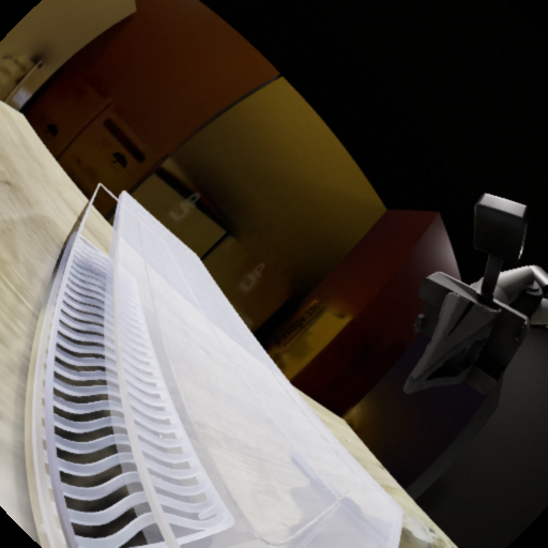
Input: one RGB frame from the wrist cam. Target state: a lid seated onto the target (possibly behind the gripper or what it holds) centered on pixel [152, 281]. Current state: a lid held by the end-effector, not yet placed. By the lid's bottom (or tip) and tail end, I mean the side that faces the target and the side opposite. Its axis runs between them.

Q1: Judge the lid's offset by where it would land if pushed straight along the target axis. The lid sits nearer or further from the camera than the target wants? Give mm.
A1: Nearer, 7.1 mm.

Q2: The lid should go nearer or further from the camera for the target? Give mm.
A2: Further, 7.1 mm.

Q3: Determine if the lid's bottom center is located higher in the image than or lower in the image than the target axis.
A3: Lower

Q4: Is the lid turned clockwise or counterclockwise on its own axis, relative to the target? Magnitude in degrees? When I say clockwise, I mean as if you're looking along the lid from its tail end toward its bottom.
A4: Clockwise, 3 degrees

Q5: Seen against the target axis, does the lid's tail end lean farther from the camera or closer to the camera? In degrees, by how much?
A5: Closer, 1 degree

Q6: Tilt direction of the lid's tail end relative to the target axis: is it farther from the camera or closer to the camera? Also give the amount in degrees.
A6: Closer, 1 degree

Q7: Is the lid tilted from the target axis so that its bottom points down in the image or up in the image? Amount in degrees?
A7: Down, 1 degree

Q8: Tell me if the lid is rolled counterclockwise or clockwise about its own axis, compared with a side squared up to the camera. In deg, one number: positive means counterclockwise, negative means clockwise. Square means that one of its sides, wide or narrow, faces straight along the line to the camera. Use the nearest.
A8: 36

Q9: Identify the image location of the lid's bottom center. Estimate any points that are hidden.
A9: [192, 309]

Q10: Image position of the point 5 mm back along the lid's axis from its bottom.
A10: [198, 303]

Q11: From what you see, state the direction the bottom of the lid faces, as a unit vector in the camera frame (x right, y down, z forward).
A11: [-0.70, 0.71, -0.05]

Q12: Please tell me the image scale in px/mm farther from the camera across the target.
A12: 0.5

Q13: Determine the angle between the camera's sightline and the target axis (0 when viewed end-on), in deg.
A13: 73 degrees

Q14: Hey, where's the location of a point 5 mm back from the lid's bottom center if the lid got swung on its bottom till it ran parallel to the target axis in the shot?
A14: [198, 303]

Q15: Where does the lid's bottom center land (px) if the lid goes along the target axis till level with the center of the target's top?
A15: [184, 317]

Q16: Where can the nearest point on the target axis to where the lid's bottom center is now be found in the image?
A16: [159, 273]
